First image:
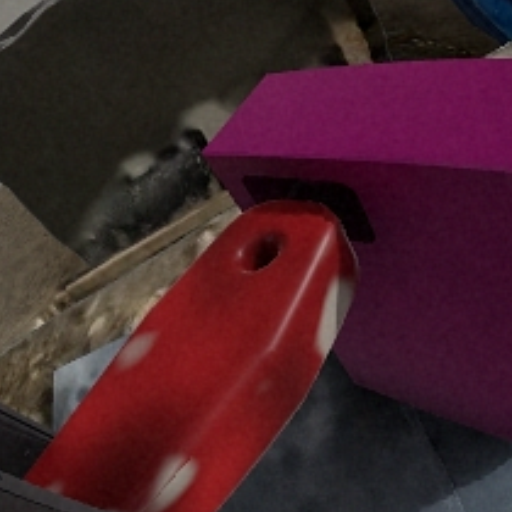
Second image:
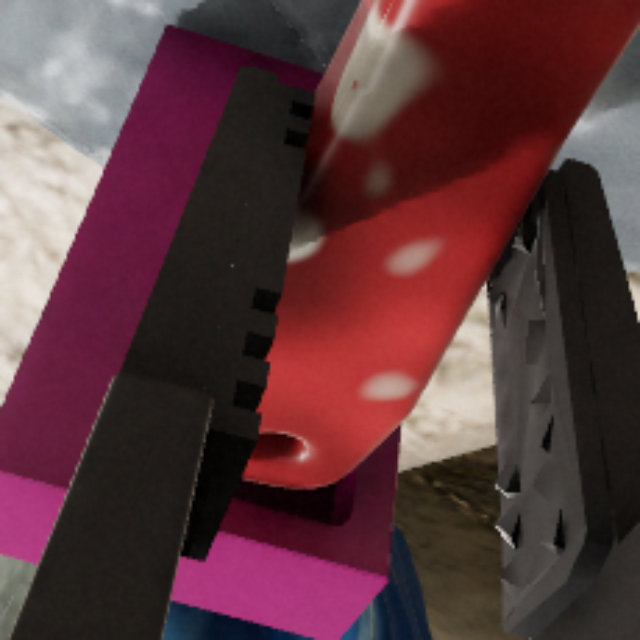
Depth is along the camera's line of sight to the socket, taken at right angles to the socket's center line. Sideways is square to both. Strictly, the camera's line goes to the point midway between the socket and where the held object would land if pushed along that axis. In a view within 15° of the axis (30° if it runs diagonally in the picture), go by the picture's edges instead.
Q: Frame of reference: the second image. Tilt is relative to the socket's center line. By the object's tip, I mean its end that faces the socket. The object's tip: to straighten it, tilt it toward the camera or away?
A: Toward, by 3°.
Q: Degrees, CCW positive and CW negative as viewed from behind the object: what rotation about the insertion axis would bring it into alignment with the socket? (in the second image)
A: -3°
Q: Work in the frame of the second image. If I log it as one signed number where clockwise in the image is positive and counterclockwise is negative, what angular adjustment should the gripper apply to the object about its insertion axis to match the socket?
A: 3°
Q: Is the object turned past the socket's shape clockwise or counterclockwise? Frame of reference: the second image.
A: counterclockwise
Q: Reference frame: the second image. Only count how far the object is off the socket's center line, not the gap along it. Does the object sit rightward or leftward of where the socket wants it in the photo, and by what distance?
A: Leftward, 2.6 mm
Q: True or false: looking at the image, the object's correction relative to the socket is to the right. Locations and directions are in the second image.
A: True
